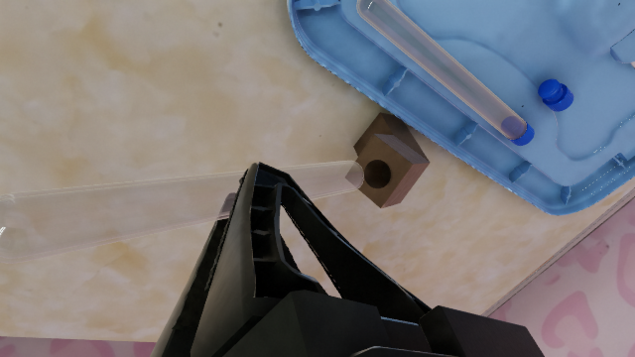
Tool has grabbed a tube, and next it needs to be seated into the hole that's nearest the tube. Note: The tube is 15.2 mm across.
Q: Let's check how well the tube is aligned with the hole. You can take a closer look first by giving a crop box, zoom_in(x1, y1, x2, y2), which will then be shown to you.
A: zoom_in(290, 90, 430, 230)
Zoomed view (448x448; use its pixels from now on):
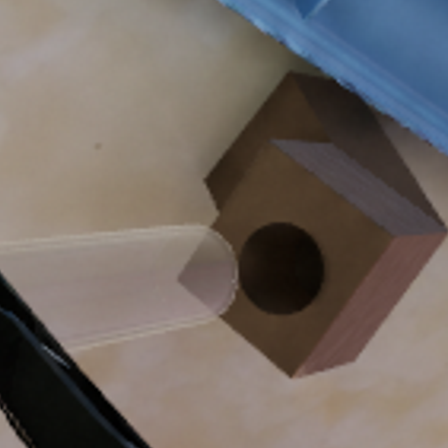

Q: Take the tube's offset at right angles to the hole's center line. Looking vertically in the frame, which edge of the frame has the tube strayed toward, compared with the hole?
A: The top edge

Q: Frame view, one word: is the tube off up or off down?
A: up

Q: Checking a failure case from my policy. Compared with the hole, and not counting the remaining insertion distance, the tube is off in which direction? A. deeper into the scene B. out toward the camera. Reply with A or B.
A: A

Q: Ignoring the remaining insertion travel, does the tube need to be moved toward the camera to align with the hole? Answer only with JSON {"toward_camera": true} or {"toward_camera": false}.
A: {"toward_camera": true}

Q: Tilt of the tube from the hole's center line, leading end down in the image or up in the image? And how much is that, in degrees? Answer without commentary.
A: up, 1 deg
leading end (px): [193, 274]
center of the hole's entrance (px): [280, 269]
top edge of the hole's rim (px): [274, 222]
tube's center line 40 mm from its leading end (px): [47, 296]
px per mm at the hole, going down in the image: 5.9
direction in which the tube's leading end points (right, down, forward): [0.53, -0.08, 0.84]
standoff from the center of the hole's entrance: 28 mm
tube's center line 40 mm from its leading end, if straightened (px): [47, 291]
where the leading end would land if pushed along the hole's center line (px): [270, 265]
